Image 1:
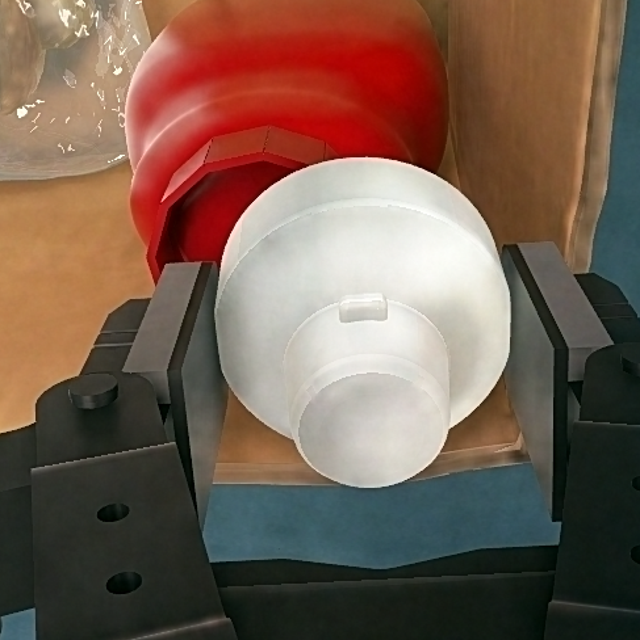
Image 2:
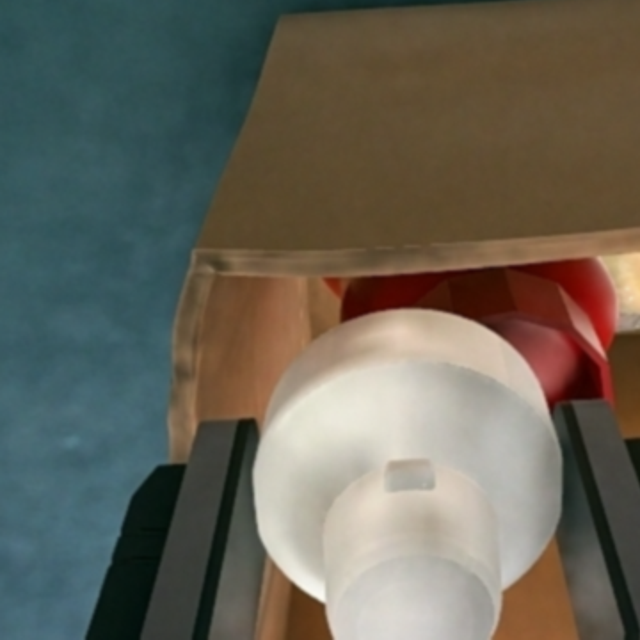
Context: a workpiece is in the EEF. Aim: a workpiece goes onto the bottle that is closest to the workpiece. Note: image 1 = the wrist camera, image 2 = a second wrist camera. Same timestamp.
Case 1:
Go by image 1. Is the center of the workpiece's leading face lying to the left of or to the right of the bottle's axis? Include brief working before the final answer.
Leading end at (359, 282), bottle at (262, 261)
Gap along the axis ≈ 6.2 mm
Pushed straight on, it lands at (359, 265)
Its miss has a component of 97.4 px to the right
Scale that way ≈ 6.49 px/mm
Offset = 97.4 / 6.49 = 15.0 mm
=> right
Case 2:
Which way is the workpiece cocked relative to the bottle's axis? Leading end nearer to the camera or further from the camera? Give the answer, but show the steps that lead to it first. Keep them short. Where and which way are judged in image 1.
Leading end at (359, 282)
30 mm back along its center line: (368, 404)
If it were straight, that would be at (361, 385)
The difference has a component of 19.6 px further from the camera
At about 6.97 px/mm, that's 19.6 / 6.97 = 2.8 mm
Its rear end leans asin(2.8 / 30) = 5° that way, so its leading end points nearer to the camera
=> nearer
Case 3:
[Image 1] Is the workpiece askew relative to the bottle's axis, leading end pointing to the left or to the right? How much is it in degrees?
left, 2 deg
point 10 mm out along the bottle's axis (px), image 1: (257, 289)
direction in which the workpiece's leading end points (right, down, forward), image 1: [-0.01, -0.48, 0.88]
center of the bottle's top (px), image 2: (502, 409)
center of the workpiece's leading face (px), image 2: (408, 435)
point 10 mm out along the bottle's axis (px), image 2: (512, 452)
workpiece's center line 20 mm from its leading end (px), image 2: (411, 525)
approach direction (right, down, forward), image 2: [-0.10, -0.43, 0.90]
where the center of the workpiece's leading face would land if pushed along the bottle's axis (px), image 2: (406, 408)
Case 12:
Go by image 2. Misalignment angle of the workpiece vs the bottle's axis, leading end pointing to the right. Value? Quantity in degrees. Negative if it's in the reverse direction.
1
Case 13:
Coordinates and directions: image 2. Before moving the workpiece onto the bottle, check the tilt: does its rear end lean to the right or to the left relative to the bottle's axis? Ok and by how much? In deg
left, 1 deg
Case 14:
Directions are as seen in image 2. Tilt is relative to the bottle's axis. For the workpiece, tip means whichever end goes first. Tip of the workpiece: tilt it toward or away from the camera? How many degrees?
Toward, 6°
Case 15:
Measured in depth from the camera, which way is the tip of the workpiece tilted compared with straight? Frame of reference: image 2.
Away from the camera
